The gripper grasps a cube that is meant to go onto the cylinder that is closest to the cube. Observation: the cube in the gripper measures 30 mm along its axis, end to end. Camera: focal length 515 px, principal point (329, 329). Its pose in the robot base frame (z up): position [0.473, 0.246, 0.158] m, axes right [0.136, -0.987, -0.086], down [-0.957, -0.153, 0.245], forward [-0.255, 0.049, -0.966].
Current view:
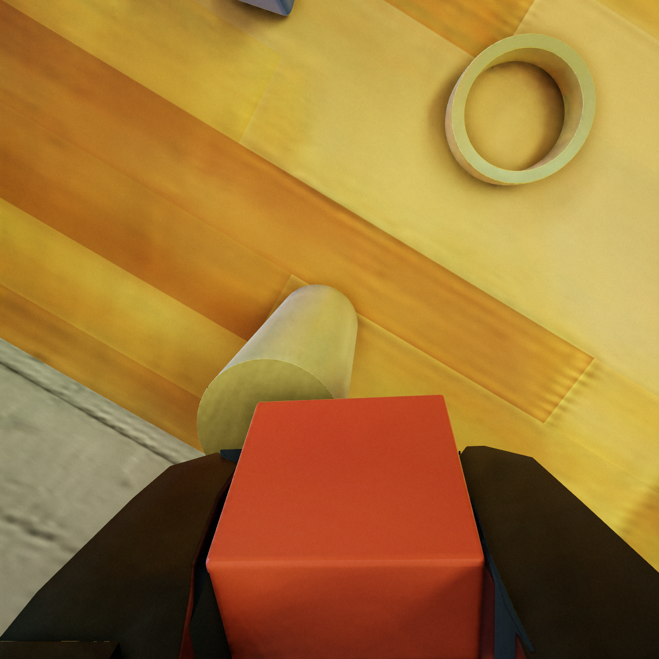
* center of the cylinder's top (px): (269, 429)
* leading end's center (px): (355, 470)
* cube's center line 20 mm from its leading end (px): (352, 572)
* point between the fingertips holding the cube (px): (355, 515)
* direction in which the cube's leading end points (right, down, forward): [0.06, -0.43, 0.90]
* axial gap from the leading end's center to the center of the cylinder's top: 13.8 mm
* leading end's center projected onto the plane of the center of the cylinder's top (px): (358, 434)
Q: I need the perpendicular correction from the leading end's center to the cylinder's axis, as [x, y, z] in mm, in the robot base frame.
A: [-2.0, 17.3, 0.0]
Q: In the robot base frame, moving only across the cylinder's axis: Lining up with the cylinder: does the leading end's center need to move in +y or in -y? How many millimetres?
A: 17.3 mm +y
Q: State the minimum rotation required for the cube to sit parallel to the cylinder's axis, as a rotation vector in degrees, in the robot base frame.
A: [-3, 11, 0]
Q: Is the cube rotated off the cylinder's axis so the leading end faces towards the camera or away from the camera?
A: towards
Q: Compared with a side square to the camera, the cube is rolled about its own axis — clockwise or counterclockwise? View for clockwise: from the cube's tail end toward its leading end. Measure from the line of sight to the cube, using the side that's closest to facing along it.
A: counterclockwise
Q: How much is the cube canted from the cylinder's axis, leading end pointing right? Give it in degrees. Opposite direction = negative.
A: -4
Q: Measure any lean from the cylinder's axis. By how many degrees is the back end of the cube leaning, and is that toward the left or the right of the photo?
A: 4°, toward the right.
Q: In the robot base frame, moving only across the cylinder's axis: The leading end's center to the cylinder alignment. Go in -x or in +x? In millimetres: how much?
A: 2.0 mm -x
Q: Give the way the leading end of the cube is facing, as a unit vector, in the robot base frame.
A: [0.19, 0.05, -0.98]
